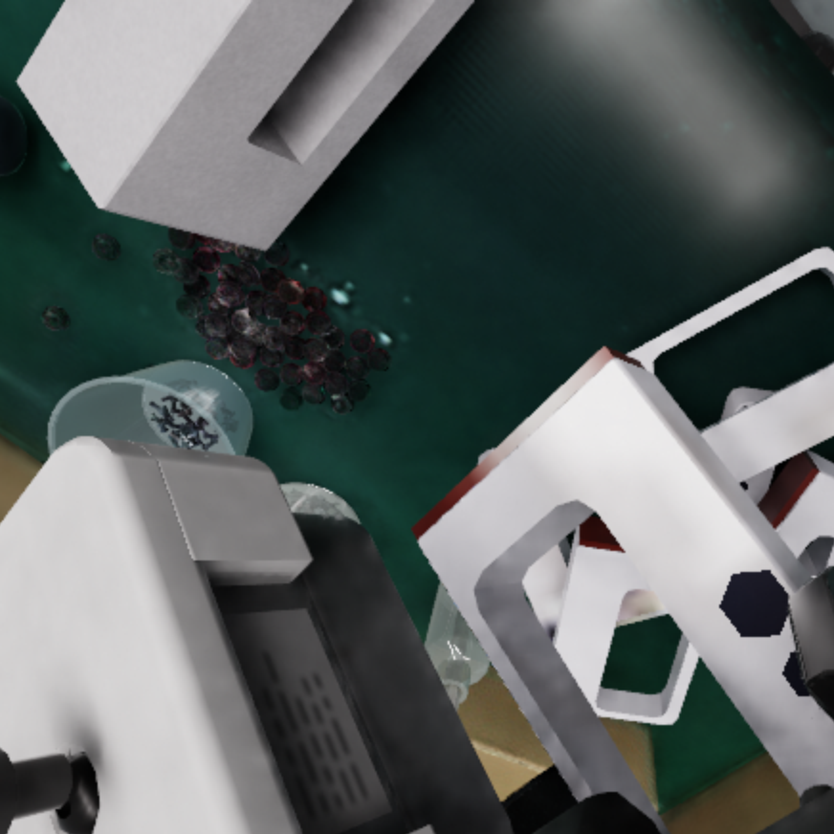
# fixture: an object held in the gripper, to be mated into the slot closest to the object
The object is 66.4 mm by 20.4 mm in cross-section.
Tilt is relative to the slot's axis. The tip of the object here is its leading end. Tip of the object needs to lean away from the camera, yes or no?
No
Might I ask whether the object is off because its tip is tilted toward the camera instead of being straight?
No
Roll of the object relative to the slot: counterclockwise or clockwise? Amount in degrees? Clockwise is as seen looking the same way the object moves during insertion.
0 degrees
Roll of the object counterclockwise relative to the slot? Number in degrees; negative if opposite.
0
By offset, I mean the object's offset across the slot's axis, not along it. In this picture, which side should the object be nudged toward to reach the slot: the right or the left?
It should be nudged toward the right.
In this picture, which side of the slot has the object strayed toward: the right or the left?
It has strayed toward the left.
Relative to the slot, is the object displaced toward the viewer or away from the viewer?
Toward the viewer
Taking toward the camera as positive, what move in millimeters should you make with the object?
-8.0 mm
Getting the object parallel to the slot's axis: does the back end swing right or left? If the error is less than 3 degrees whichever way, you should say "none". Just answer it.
none
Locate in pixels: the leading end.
(523, 445)
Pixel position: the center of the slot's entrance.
(347, 61)
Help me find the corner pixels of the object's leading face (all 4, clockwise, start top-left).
(410, 528), (604, 345), (639, 360), (458, 526)
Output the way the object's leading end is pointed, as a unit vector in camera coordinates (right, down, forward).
[-0.54, -0.78, 0.33]
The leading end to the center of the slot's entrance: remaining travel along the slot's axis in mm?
118.6 mm
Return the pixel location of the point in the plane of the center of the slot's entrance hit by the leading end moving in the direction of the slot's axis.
(267, 94)
